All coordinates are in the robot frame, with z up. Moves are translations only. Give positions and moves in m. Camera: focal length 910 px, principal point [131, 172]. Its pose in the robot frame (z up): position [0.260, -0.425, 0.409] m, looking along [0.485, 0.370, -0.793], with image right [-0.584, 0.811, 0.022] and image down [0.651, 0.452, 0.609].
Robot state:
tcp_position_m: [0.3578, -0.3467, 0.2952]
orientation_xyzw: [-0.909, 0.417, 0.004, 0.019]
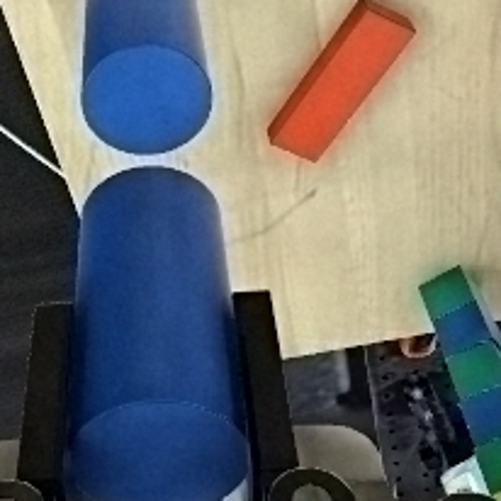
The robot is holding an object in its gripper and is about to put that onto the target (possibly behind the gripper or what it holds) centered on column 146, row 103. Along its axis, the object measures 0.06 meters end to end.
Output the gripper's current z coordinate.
0.2952
